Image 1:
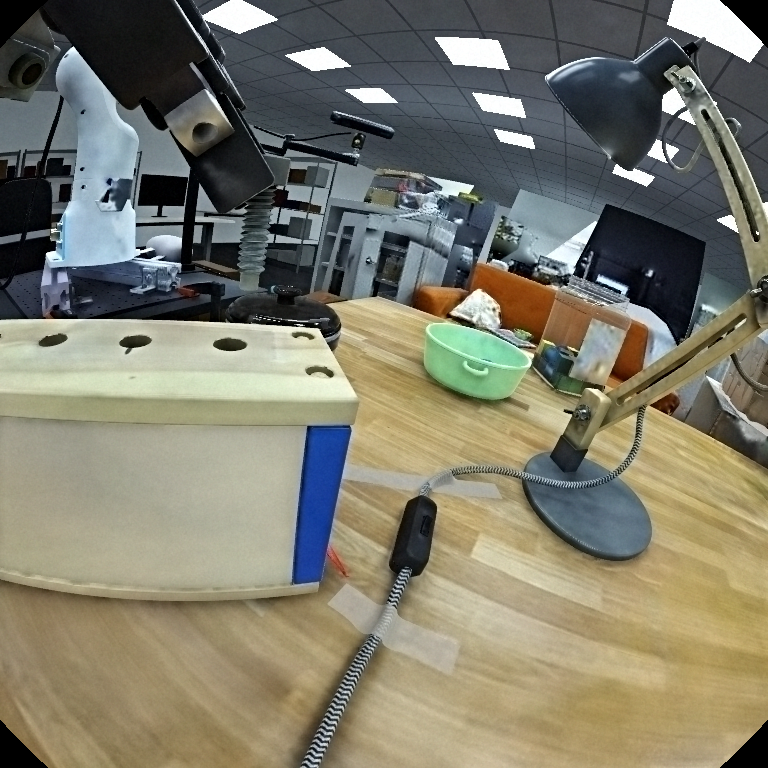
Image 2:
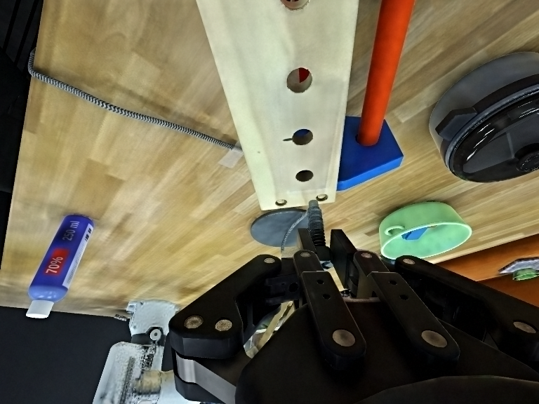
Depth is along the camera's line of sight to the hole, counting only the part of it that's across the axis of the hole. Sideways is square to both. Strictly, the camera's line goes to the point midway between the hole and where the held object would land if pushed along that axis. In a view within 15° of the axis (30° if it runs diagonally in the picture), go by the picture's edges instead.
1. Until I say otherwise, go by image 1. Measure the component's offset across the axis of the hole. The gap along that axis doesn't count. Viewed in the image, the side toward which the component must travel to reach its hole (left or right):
Left

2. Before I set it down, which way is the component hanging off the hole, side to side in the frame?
Right

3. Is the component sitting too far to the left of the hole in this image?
No

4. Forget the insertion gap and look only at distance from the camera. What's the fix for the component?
Move it toward the camera.

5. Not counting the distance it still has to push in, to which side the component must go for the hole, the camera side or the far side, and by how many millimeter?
To the camera side, 3.8 mm.

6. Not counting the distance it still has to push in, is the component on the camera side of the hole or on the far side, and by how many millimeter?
On the far side, 3.8 mm.

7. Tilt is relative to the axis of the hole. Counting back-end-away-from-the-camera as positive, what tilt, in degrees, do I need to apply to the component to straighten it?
3 degrees

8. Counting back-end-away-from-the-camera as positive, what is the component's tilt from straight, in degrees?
-3 degrees

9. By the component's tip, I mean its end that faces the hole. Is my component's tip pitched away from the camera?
Yes.
